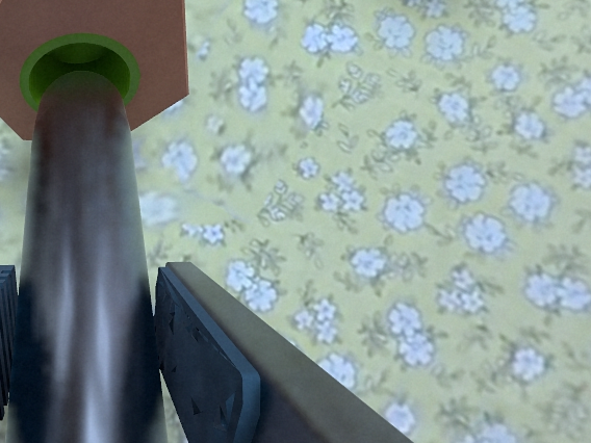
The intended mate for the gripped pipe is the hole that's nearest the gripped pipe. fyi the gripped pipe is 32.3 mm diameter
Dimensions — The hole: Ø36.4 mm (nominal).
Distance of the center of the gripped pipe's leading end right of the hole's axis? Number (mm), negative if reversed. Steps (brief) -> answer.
Leading end at (81, 113), hole at (79, 87)
Gap along the axis ≈ 11.3 mm
Pushed straight in, it lands at (80, 83)
Its miss has a component of 1.0 px right
Scale that way ≈ 2.8 px/mm
Offset = 1.0 / 2.8 = 0.4 mm
Final answer: 0.4

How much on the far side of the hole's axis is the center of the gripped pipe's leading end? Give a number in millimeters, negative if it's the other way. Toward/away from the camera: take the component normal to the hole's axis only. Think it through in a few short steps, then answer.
Leading end at (81, 113), hole at (79, 87)
Gap along the axis ≈ 11.3 mm
Pushed straight in, it lands at (80, 83)
Its miss has a component of 3.9 px closer to the camera
Scale that way ≈ 2.08 px/mm
Offset = 3.9 / 2.08 = 1.9 mm
Final answer: -1.9

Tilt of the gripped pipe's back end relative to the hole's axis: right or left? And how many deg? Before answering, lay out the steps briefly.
Leading end at (81, 113)
50 mm back along its center line: (82, 227)
If it were straight, that would be at (84, 253)
The difference has a component of 1.0 px left
At about 3.24 px/mm, that's 1.0 / 3.24 = 0.3 mm
Its back end leans asin(0.3 / 50) = 0° that way
Final answer: 0°

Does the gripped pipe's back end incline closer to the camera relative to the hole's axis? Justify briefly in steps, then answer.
If it were straight, the gripped pipe would be seen about 55° from end-on
It's seen about 34° from end-on
Its back end leans 55 - 34 = 21° closer to the camera, so its leading end points farther from the camera
Final answer: Yes

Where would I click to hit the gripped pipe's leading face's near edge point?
(80, 68)

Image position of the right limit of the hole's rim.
(130, 84)

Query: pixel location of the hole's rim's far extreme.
(80, 119)

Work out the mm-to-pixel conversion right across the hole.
2.8
